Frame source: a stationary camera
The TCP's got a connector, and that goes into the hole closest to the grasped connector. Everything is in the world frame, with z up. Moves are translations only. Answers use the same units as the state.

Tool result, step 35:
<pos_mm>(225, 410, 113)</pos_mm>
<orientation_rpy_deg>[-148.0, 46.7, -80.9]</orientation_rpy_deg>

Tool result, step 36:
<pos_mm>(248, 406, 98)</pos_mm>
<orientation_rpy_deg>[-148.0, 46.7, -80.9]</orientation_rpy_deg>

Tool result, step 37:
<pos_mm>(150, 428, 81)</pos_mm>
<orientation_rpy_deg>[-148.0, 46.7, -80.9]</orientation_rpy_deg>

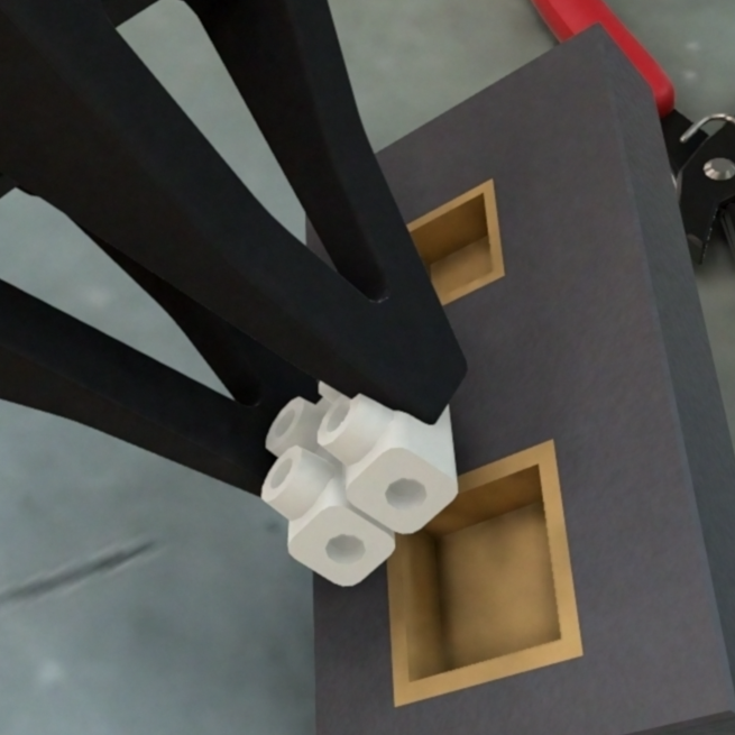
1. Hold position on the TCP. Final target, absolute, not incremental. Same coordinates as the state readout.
(150, 428, 81)
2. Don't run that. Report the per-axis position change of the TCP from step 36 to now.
(-98, 22, -17)
